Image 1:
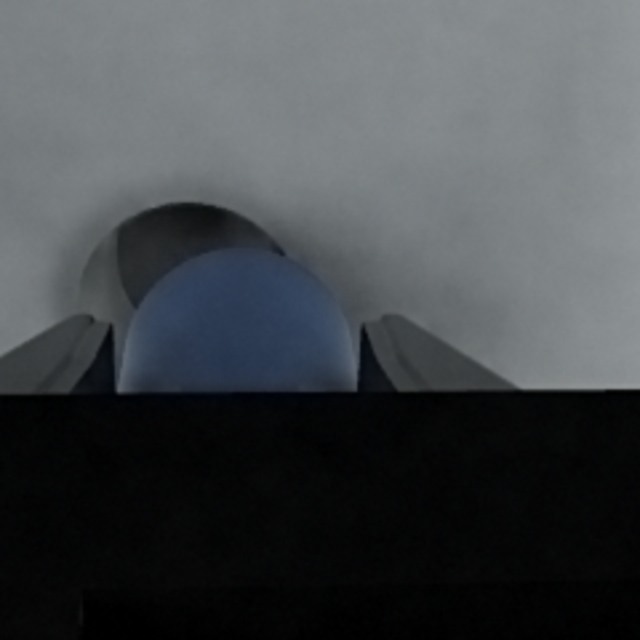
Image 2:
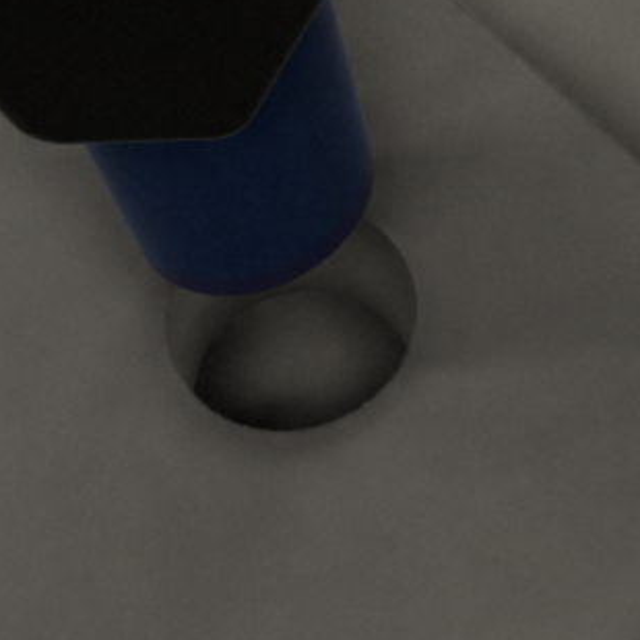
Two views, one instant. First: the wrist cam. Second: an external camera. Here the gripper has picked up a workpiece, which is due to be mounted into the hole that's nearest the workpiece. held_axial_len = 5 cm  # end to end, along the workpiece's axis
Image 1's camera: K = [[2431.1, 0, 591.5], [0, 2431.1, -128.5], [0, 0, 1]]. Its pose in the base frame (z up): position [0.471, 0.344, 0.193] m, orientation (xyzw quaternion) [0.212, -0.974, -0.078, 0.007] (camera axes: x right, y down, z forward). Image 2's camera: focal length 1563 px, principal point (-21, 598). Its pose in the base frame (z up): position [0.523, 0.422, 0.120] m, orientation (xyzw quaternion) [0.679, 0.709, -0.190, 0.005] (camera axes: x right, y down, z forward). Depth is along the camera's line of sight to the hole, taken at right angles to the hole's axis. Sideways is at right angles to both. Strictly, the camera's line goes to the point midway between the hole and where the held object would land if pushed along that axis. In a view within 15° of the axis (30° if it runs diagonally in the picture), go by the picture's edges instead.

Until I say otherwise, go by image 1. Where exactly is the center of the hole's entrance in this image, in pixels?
(189, 313)
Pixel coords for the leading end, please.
(238, 357)
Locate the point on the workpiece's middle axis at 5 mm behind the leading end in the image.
(238, 376)
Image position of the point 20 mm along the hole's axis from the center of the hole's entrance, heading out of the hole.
(134, 414)
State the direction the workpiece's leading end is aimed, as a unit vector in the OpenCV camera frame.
[-0.13, -0.07, 0.99]
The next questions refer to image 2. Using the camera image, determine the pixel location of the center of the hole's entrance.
(288, 314)
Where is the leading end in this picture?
(250, 192)
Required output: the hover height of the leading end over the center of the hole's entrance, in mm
8.4 mm
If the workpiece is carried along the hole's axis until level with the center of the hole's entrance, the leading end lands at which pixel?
(263, 253)
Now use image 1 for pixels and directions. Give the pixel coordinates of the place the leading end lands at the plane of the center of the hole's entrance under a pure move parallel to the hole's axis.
(257, 317)
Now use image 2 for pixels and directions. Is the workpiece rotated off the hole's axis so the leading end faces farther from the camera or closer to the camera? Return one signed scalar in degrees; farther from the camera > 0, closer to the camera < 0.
-7
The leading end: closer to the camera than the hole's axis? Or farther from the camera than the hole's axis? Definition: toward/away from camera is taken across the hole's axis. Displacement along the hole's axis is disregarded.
farther
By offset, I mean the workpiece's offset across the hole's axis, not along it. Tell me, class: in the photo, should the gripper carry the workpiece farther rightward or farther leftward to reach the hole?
It should carry it farther rightward.
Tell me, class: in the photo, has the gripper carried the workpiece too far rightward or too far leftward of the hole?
It has carried it too far leftward.
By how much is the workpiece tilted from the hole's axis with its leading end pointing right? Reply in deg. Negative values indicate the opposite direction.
7
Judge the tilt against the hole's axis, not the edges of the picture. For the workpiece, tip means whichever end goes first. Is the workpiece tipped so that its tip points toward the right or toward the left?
Its tip points toward the right.
